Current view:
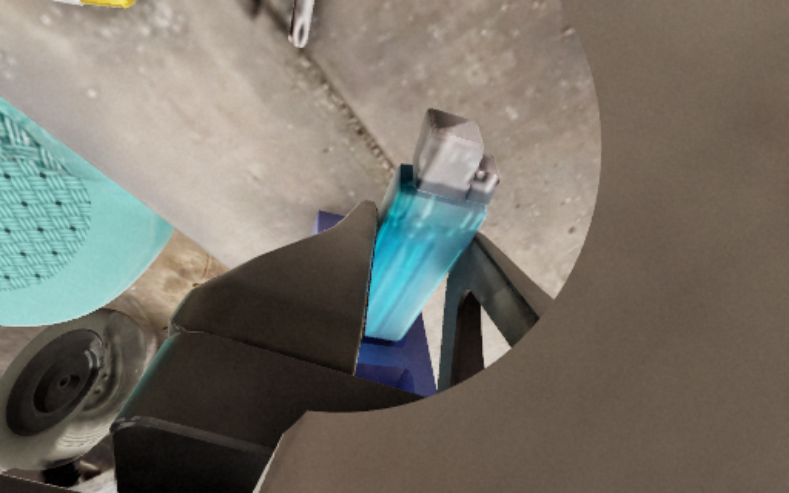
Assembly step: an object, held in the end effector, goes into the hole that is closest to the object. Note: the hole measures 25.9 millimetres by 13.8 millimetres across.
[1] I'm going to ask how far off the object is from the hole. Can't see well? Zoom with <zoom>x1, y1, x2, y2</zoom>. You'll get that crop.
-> <zoom>230, 90, 570, 430</zoom>
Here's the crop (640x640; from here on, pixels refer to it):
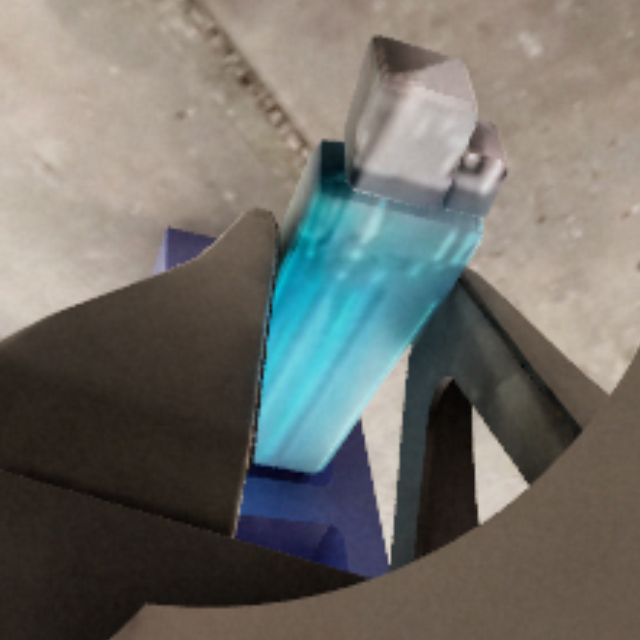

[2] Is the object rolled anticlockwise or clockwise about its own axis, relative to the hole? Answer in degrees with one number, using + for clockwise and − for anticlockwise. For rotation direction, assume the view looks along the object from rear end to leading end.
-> 2

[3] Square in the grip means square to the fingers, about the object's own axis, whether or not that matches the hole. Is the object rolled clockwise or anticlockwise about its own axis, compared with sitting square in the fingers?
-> Anticlockwise

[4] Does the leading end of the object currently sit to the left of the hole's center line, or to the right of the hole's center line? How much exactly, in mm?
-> 1.6 mm left

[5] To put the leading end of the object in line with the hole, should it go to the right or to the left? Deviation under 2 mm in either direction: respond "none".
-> none

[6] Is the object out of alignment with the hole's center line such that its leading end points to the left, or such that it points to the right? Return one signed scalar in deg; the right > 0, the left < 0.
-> 0

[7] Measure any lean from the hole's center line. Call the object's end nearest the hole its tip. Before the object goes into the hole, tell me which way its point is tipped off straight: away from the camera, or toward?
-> Away

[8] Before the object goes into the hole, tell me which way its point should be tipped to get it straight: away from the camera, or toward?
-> Toward

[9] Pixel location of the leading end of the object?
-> [261, 443]

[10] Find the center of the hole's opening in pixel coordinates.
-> [268, 449]

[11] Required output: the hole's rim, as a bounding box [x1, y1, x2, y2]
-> [200, 415, 332, 486]

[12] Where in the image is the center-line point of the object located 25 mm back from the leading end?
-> [300, 364]

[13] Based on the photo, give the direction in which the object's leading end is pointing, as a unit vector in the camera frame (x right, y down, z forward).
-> [-0.30, 0.65, 0.70]

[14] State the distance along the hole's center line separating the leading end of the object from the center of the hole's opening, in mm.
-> 1.1

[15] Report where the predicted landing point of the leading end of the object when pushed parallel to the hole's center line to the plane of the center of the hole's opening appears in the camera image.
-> [259, 447]

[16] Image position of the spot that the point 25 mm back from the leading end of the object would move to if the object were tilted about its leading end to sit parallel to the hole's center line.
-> [308, 350]
